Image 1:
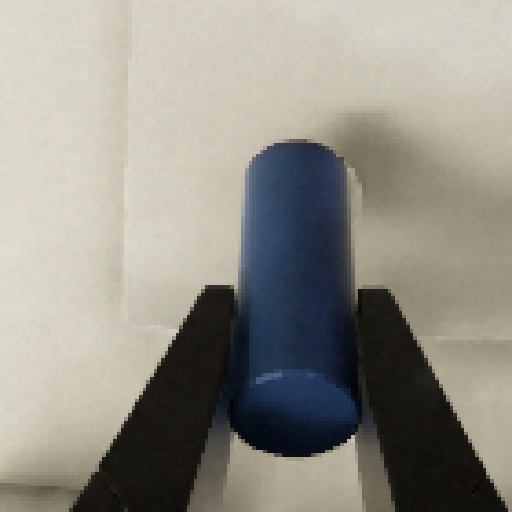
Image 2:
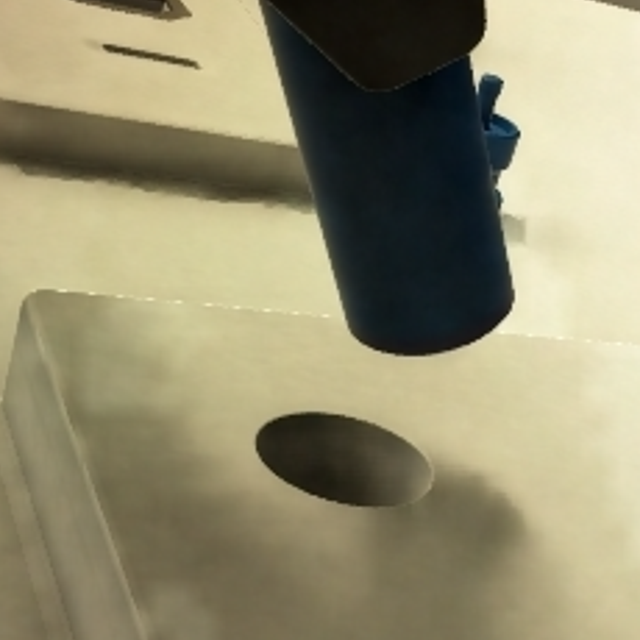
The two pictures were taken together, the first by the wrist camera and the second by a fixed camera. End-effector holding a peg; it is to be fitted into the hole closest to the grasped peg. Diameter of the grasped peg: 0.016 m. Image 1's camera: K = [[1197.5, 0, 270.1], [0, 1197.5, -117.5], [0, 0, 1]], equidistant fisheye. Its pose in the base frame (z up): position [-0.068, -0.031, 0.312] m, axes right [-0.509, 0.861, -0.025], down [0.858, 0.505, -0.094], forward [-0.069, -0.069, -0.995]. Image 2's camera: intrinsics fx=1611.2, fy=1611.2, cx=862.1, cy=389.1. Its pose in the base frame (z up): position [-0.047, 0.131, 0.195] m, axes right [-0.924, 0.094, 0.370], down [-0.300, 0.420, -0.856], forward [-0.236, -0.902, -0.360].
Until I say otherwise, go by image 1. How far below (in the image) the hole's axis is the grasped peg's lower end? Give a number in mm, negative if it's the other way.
-5.2

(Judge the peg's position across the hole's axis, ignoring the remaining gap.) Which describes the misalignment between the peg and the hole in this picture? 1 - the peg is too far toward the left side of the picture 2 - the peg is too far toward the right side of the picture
1

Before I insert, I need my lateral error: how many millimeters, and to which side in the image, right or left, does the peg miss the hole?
2.2 mm, left

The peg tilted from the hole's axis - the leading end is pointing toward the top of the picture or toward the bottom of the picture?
Up

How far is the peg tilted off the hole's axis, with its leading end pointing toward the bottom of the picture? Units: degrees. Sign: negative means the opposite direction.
-28
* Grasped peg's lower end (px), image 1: [296, 180]
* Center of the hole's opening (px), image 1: [310, 197]
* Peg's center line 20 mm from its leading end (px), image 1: [296, 265]
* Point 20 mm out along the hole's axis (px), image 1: [311, 219]
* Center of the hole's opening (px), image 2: [346, 457]
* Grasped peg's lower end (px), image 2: [432, 309]
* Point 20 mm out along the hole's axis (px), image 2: [401, 276]
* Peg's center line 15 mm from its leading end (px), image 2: [401, 175]
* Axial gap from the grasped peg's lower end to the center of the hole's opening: 15.8 mm
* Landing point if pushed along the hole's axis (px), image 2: [389, 446]
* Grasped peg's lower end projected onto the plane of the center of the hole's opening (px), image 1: [297, 166]

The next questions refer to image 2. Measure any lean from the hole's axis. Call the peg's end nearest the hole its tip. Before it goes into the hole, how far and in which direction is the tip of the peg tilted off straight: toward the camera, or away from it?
14° away from the camera
